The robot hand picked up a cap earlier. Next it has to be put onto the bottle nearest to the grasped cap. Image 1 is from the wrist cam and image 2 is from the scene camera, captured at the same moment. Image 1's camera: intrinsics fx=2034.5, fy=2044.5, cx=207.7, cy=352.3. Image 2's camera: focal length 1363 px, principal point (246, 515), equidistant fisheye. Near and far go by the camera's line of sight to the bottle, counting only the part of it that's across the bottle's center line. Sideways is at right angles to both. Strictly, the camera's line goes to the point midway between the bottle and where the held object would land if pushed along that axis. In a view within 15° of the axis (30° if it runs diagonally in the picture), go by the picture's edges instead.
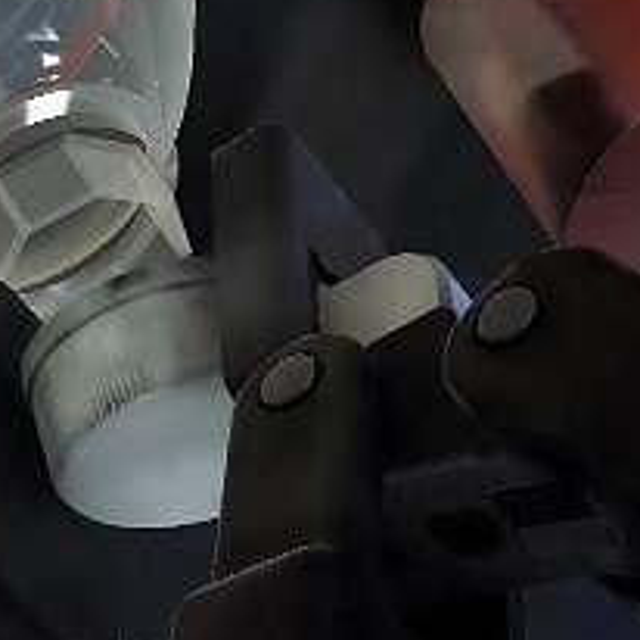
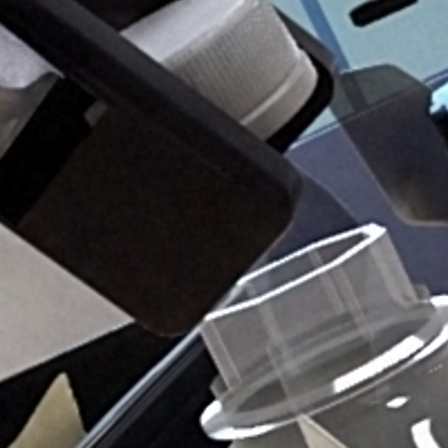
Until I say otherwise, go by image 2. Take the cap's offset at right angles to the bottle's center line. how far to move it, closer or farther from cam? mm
closer, 4.8 mm

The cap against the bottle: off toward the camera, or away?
away
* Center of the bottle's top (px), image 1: (89, 275)

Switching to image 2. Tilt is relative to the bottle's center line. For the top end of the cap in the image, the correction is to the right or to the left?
right
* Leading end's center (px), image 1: (169, 346)
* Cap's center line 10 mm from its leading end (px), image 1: (194, 435)
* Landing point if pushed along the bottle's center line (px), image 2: (267, 274)
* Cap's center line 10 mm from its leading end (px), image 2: (152, 61)
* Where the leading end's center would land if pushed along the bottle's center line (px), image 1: (96, 235)
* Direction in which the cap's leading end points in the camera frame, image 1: [-0.24, -0.82, 0.52]
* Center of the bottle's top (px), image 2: (286, 271)
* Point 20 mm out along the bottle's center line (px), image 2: (202, 101)
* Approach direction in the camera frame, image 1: [-0.45, -0.66, 0.60]
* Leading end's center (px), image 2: (200, 138)

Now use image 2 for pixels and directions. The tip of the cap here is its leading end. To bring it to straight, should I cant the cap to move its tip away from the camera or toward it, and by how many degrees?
Tip toward the camera, 15°

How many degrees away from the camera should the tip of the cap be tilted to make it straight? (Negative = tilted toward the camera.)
-15°

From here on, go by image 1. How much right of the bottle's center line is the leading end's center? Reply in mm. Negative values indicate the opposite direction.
2.8

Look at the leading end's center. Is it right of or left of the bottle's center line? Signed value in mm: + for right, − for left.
2.8
